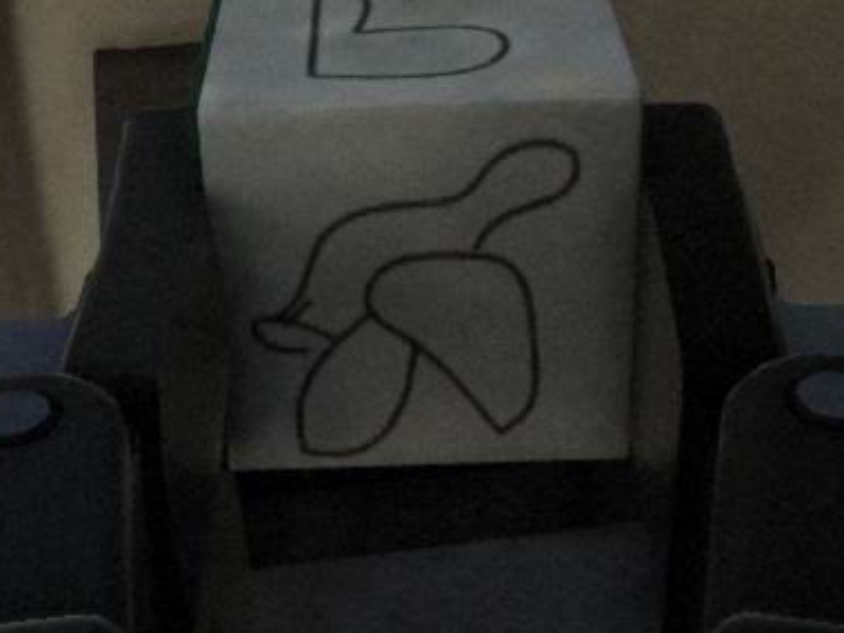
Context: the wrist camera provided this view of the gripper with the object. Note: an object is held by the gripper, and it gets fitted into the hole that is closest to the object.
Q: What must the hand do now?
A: Tilt the object's tail end 6° to the near side, pivoting on its leading end. Roll it 9° counterclockwise, as seen from its tail end. Then push it straight in.
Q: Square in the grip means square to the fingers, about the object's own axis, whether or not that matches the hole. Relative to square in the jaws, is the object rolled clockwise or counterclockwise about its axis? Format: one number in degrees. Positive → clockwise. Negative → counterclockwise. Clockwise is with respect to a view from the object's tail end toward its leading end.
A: -1
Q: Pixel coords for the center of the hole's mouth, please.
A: (423, 428)
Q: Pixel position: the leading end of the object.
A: (420, 371)
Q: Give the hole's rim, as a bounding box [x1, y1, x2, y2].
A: [217, 309, 658, 570]
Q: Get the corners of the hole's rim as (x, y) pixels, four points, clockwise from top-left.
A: (217, 348), (571, 309), (658, 519), (245, 570)
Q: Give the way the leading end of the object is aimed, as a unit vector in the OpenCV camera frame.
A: [0.04, 0.87, 0.49]
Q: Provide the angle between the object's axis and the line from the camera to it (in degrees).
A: 60
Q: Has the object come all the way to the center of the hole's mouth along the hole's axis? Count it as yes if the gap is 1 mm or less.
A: no
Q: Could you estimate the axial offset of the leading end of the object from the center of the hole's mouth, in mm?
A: 6
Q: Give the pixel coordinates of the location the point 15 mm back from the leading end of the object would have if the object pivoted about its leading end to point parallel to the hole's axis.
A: (416, 216)
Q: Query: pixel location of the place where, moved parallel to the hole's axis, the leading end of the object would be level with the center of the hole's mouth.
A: (422, 431)
